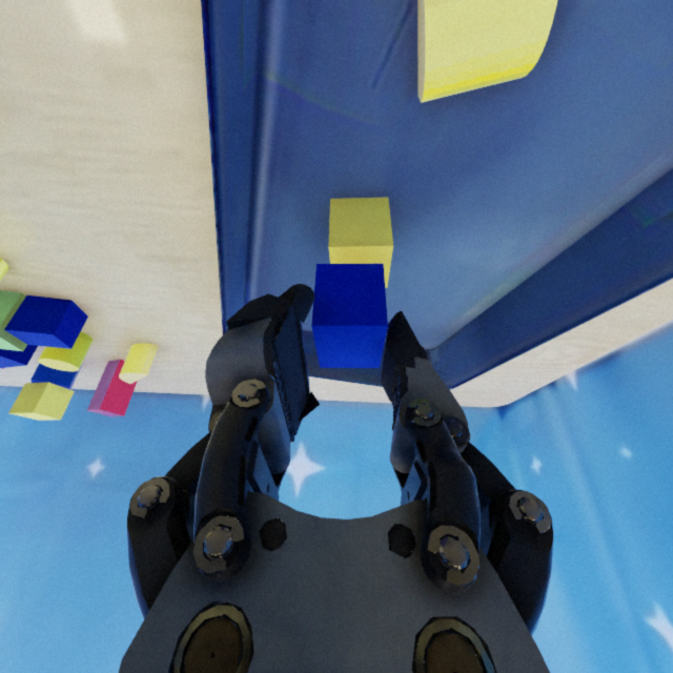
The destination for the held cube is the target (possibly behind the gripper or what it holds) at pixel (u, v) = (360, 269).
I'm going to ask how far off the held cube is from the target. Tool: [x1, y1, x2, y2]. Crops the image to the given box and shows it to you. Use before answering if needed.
[250, 220, 400, 370]
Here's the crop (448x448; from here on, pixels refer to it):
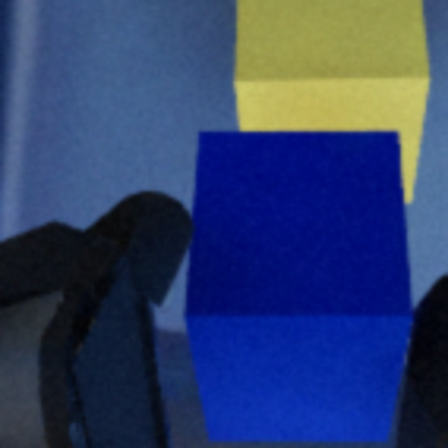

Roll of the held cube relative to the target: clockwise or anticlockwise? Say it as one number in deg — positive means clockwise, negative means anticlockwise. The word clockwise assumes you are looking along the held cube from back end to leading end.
0.8

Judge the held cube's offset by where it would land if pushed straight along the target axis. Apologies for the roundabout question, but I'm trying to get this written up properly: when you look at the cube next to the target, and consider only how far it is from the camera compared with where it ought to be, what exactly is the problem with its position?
It's too far from the camera

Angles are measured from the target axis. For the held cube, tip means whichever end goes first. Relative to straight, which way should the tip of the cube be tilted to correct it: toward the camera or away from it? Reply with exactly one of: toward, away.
toward

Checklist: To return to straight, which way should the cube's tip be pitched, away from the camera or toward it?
The tip should be pitched 1.6° toward the camera.

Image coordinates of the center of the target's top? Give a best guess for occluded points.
(330, 147)

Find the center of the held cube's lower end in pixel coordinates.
(298, 214)

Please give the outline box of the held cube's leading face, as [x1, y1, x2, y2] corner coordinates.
[198, 130, 399, 280]

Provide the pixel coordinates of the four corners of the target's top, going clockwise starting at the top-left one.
(233, 81), (431, 77), (411, 204), (246, 206)

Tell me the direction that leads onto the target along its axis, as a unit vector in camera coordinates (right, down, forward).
[0.03, -0.87, 0.49]

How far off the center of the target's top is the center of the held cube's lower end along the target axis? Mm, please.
10.4 mm

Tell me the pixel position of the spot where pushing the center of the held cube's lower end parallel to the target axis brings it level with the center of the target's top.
(298, 161)

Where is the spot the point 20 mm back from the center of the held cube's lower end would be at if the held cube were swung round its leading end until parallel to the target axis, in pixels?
(297, 326)
